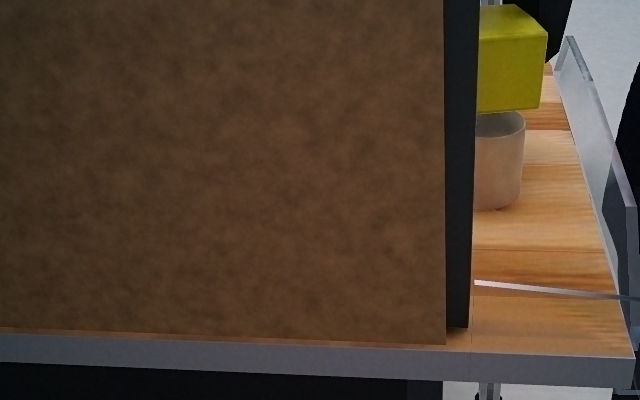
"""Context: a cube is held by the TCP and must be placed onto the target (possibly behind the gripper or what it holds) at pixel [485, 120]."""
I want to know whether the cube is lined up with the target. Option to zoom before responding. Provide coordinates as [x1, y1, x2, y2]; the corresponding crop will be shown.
[390, 0, 610, 220]
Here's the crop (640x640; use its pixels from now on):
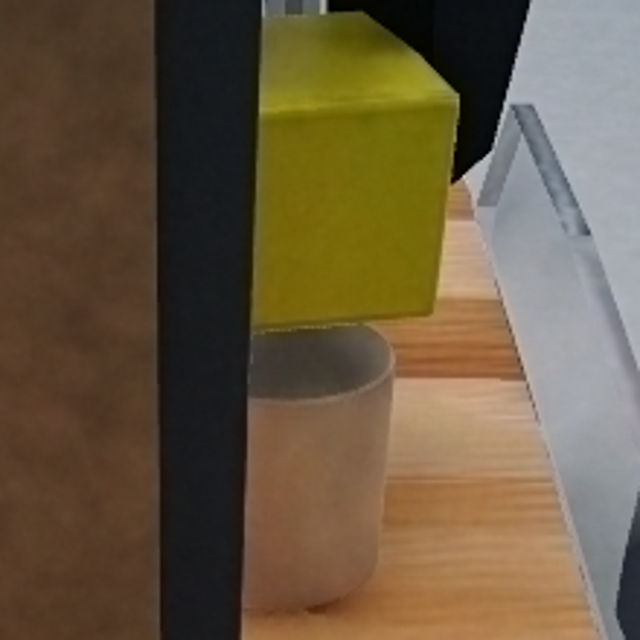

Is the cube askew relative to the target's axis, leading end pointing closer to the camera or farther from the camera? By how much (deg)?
1° farther

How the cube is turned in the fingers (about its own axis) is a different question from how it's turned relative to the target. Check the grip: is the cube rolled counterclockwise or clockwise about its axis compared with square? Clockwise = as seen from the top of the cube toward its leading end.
clockwise

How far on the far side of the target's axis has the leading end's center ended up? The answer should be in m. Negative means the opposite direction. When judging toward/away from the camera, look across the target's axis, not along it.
0.0000
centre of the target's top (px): (278, 349)
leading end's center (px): (282, 278)
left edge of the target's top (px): (161, 343)
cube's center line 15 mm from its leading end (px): (291, 165)
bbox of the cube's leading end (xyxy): [137, 220, 437, 342]
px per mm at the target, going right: 8.1
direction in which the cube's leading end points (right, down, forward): [0.03, 0.85, 0.53]
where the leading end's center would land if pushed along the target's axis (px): (278, 349)
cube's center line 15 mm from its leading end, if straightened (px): (289, 164)
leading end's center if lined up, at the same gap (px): (282, 279)
